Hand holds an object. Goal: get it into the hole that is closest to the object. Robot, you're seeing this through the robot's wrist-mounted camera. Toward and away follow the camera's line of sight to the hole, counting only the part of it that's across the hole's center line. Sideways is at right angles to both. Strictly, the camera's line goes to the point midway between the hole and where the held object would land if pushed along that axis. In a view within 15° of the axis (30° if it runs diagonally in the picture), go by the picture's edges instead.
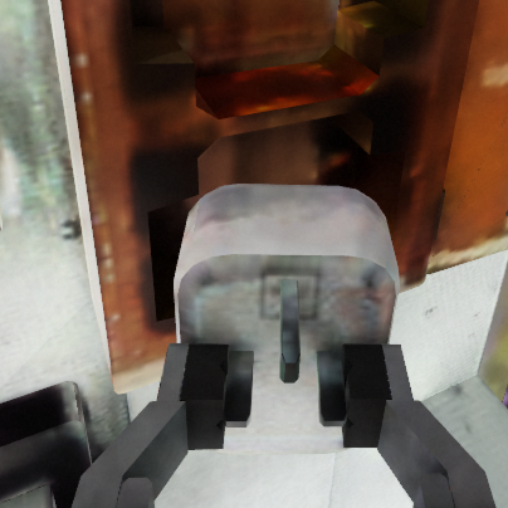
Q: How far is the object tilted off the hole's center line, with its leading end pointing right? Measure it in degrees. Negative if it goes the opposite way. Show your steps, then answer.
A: Leading end at (283, 283)
50 mm back along its center line: (284, 444)
If it were straight, that would be at (370, 422)
The difference has a component of 83.3 px left
At about 4.43 px/mm, that's 83.3 / 4.43 = 18.8 mm
Its tail end leans asin(18.8 / 50) = 22° that way, so its leading end points right
Answer: +22
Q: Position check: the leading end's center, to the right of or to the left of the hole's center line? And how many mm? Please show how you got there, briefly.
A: Leading end at (283, 283), hole at (287, 231)
Gap along the axis ≈ 21.4 mm
Pushed straight in, it lands at (257, 241)
Its miss has a component of 30.6 px left
Scale that way ≈ 3.0 px/mm
Offset = 30.6 / 3.0 = 10.2 mm
Answer: 10.2 mm left
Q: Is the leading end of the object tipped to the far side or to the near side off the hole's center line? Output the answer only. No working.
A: far side
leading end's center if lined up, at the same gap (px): (315, 271)
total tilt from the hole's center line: 24°
